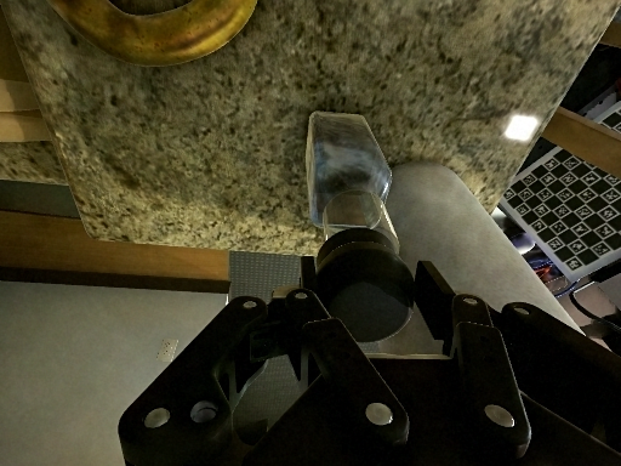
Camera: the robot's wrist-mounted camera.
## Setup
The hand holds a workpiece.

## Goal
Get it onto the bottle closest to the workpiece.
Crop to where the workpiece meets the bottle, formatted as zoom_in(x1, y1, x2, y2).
zoom_in(250, 190, 430, 370)
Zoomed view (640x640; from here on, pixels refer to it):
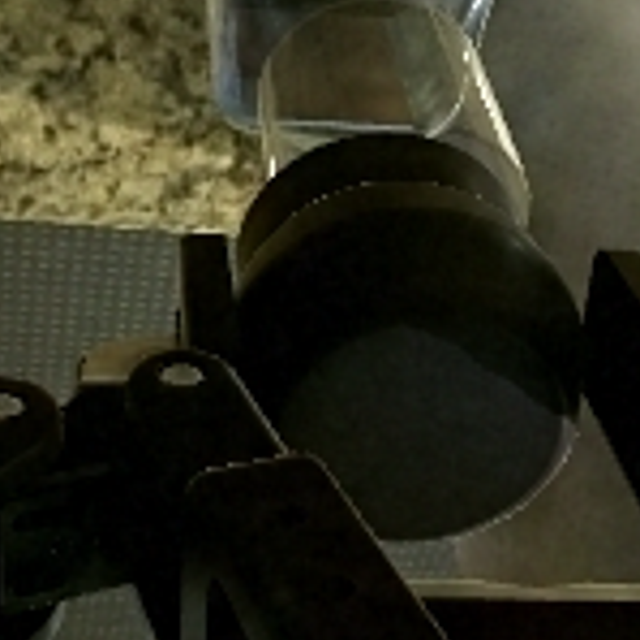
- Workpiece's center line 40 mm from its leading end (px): (414, 424)

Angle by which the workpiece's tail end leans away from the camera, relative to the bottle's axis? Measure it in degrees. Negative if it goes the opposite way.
-10

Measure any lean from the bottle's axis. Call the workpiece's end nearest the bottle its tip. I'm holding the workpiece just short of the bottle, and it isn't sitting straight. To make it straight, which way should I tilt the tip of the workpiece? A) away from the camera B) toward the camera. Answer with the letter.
B
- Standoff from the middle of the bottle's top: 5.4 mm
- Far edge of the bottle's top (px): (421, 313)
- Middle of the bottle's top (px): (403, 230)
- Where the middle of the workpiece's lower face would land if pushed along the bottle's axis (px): (371, 234)
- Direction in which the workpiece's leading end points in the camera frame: [-0.01, -0.49, 0.87]
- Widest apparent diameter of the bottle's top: 254 px
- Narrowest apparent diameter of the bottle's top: 179 px
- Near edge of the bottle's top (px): (382, 135)
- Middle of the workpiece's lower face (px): (376, 256)
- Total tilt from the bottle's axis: 10 deg
